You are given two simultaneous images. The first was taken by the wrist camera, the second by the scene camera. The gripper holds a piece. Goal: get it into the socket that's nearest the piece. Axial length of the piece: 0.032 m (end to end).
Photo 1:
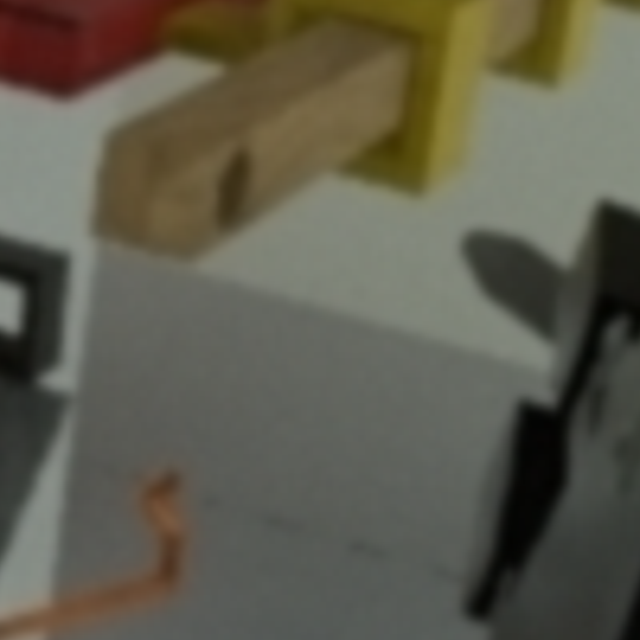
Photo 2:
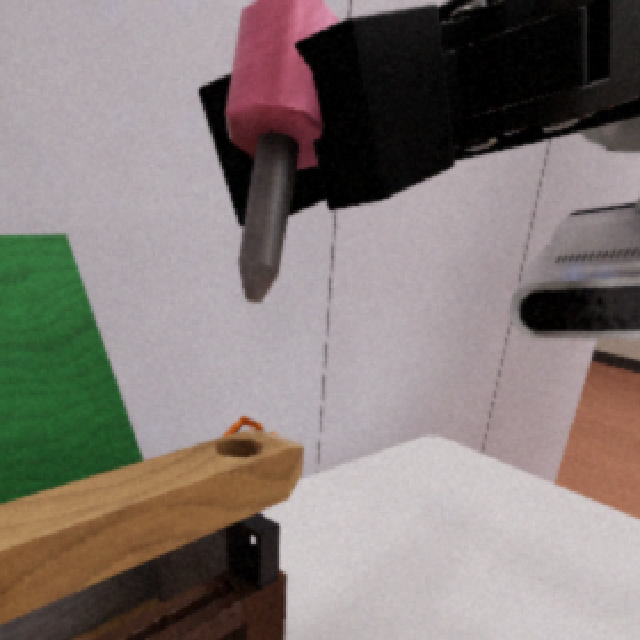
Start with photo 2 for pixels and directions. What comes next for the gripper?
Tilt the piece's tail end 10° left and 24° towards the camera, pivoting on its leading end. Move the piece 2 mm left. Then guide it straight in.
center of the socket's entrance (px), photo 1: (233, 190)
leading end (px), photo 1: (466, 239)
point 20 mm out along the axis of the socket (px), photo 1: (468, 252)
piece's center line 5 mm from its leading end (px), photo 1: (513, 273)
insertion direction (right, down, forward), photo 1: [-0.95, -0.26, 0.17]
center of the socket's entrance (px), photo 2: (238, 447)
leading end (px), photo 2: (253, 301)
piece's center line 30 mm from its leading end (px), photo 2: (294, 49)
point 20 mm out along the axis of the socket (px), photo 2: (236, 300)
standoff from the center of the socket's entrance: 20 mm
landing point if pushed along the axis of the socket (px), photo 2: (252, 448)
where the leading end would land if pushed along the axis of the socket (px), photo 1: (228, 177)
